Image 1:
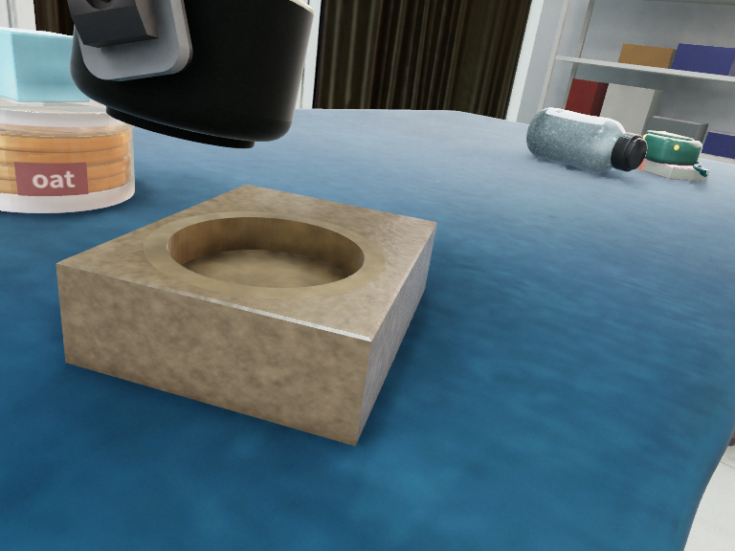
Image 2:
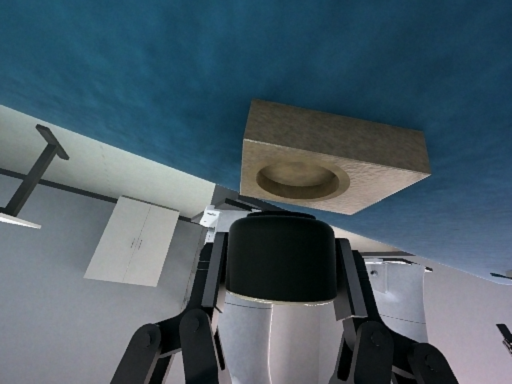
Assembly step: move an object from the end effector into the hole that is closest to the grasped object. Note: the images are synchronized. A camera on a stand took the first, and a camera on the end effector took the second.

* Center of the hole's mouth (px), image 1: [269, 247]
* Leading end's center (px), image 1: [183, 129]
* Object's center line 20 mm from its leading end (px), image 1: [195, 56]
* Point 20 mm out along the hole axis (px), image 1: [273, 186]
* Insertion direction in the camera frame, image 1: [-0.13, 0.91, 0.38]
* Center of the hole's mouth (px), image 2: [295, 183]
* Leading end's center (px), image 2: [280, 217]
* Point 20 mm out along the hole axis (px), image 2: [293, 208]
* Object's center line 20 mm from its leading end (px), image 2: [279, 252]
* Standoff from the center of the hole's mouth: 34.8 mm
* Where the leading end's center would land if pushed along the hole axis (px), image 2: [286, 166]
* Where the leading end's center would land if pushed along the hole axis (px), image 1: [183, 244]
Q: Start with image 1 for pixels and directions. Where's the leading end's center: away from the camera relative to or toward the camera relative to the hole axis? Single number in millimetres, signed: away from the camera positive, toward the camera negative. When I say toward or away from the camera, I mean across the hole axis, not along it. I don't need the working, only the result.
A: -0.8
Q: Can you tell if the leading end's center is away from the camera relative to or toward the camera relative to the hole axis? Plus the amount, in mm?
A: 0.8 mm toward
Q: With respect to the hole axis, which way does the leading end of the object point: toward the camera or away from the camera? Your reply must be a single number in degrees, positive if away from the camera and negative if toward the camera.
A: -2.9
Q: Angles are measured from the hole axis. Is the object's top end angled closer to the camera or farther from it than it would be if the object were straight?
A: It's angled farther from the camera.
